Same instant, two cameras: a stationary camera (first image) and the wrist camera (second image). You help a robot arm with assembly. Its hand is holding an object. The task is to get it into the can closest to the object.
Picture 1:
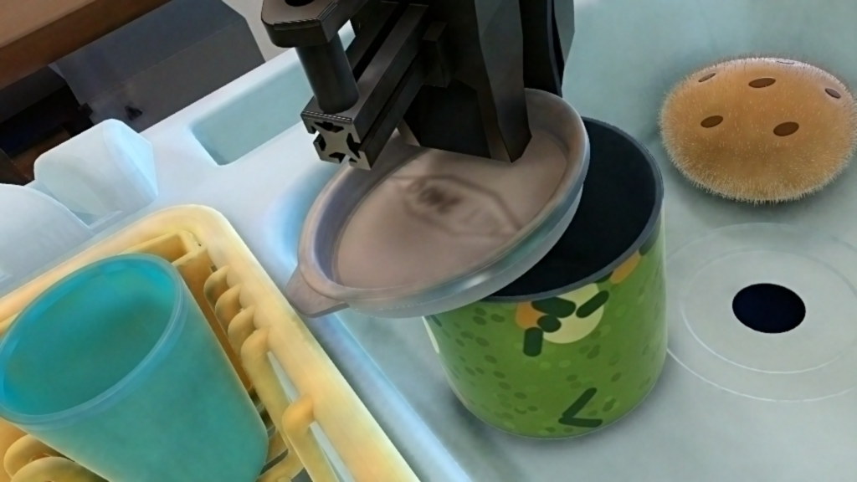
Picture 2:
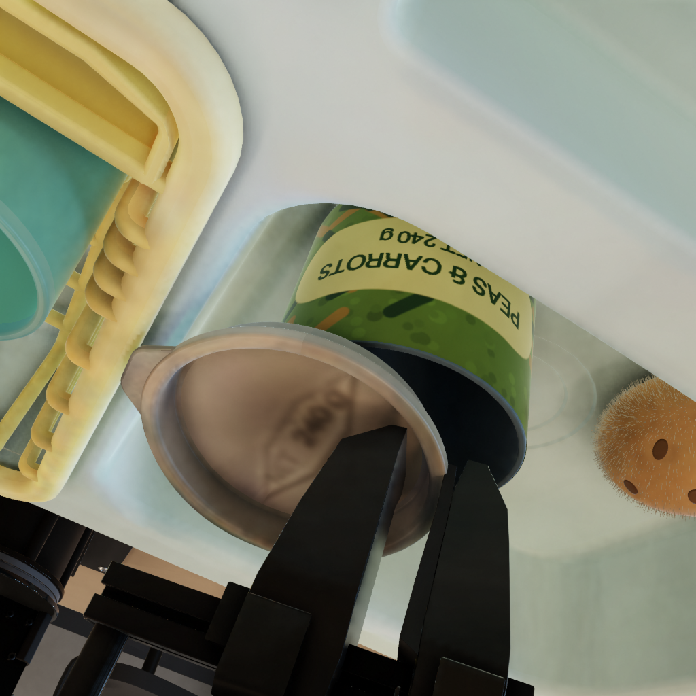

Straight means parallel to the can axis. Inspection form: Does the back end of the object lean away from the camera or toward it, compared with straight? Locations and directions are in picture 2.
The back end leans 11.6° toward the camera.

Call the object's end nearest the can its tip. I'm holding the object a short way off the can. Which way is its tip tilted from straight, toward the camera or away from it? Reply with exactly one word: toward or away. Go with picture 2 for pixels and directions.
away

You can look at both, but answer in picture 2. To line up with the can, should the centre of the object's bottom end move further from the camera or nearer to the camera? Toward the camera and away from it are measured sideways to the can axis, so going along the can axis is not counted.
Further
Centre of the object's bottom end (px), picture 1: (450, 215)
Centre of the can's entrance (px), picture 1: (519, 195)
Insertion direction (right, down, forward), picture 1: [0.24, 0.69, 0.68]
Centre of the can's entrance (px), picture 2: (384, 435)
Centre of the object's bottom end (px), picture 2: (301, 431)
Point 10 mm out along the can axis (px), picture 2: (375, 472)
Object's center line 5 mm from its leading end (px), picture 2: (294, 447)
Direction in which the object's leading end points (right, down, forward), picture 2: [0.23, -0.59, 0.78]
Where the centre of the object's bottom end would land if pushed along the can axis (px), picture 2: (311, 400)
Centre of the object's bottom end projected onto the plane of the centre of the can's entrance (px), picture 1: (459, 242)

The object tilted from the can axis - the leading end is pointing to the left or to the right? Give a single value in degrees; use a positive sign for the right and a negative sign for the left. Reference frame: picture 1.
10.2
